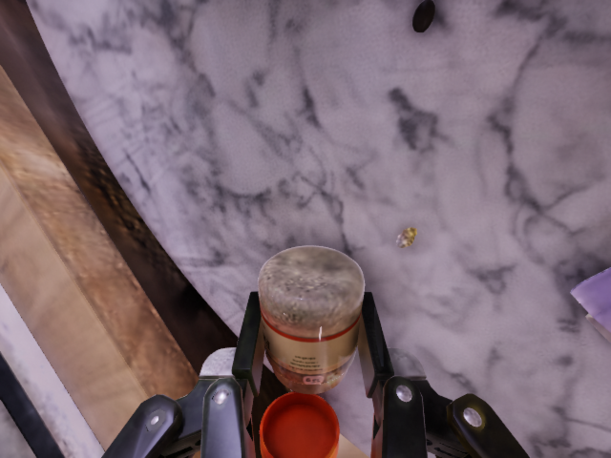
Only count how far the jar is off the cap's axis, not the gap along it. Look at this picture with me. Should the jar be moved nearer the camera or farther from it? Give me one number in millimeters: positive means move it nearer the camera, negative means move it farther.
+1.3 mm
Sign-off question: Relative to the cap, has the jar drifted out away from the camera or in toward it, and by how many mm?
Out away from the camera, 1.3 mm
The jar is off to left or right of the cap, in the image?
Right
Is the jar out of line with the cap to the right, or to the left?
right
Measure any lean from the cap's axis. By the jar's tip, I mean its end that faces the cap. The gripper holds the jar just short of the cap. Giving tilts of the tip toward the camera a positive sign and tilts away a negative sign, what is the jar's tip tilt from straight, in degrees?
-12°
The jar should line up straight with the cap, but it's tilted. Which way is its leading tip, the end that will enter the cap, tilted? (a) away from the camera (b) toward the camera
a
